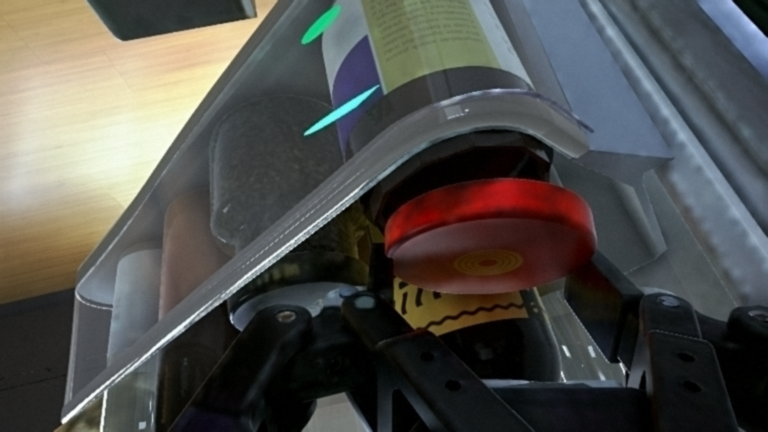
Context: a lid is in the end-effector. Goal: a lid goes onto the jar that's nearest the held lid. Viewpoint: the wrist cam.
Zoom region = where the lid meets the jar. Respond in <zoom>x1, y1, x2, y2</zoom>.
<zoom>260, 32, 660, 432</zoom>
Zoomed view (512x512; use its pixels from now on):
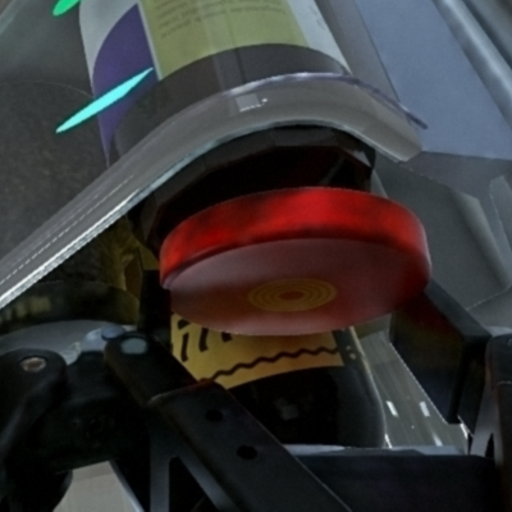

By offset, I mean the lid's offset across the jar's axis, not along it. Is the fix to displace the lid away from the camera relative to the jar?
No

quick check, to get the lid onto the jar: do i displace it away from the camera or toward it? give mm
toward the camera, 6.9 mm

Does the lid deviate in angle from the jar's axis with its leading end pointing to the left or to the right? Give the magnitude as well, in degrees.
Right, 12.5 degrees

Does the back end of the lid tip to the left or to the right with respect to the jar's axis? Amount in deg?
Left, 12.5 degrees

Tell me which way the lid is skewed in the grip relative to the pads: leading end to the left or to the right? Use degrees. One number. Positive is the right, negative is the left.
0.1
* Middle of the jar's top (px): [260, 222]
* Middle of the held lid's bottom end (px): [287, 254]
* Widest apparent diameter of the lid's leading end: 265 px
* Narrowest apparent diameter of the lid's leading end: 114 px
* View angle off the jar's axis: 61.3 degrees
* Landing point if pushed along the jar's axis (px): [278, 229]
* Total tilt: 12.5 degrees
